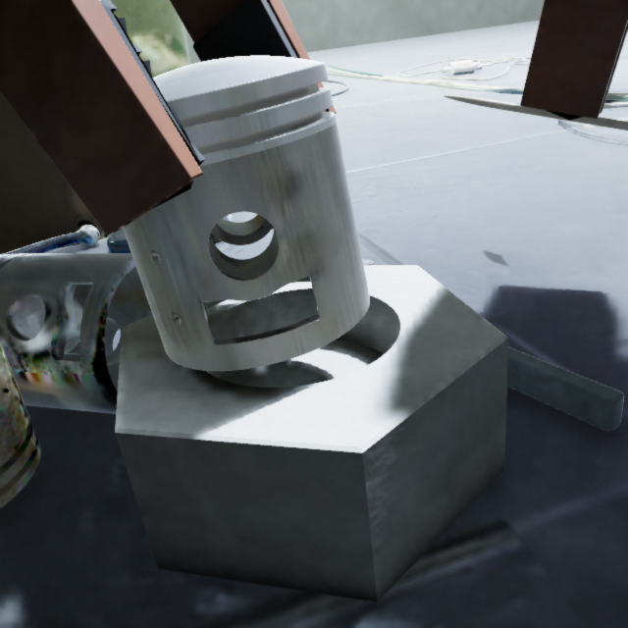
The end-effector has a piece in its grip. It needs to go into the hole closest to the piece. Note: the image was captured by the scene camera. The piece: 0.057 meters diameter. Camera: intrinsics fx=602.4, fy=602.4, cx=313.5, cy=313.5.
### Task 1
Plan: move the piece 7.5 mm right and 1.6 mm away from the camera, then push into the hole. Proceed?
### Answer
No. Tilt the piece's tail end 5 deg right and 3 deg towards the camera, pivoting on its bottom. Then make that move, and slide it straight in.
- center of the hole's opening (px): [296, 330]
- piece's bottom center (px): [267, 318]
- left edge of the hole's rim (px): [193, 346]
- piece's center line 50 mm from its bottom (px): [218, 133]
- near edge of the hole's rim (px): [307, 384]
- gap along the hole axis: 5.9 mm
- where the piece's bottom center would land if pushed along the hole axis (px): [270, 337]
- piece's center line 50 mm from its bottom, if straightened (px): [236, 131]
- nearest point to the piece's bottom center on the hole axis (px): [293, 311]
